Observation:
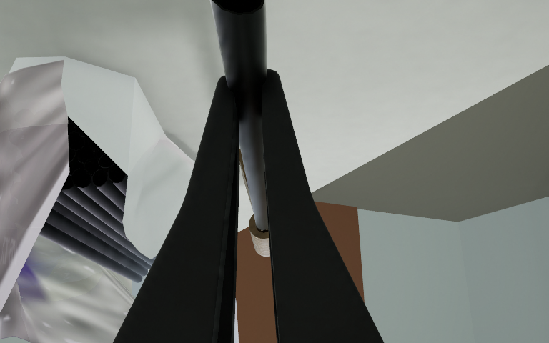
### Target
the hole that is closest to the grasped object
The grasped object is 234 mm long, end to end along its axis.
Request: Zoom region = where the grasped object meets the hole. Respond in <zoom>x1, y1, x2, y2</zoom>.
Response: <zoom>210, 170, 310, 270</zoom>
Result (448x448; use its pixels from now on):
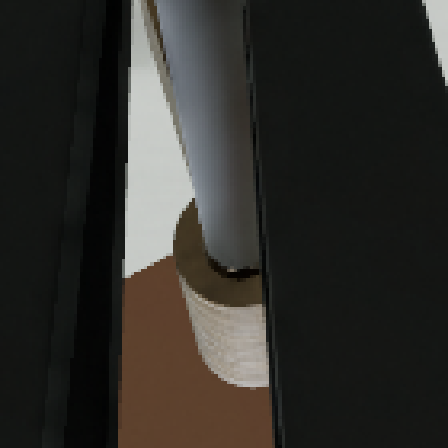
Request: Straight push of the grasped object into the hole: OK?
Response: Not yet. Tilt the grasped object's tail end 5° up in the image, pivoting on its leading end. Then slide it straight in.
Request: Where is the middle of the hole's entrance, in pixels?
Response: [239, 242]
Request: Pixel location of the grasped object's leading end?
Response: [237, 235]
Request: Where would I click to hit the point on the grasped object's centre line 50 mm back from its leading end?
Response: [229, 166]
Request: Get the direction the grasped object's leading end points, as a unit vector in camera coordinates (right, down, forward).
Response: [0.00, 0.25, 0.97]
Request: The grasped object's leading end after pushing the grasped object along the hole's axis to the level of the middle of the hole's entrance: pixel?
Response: [239, 246]
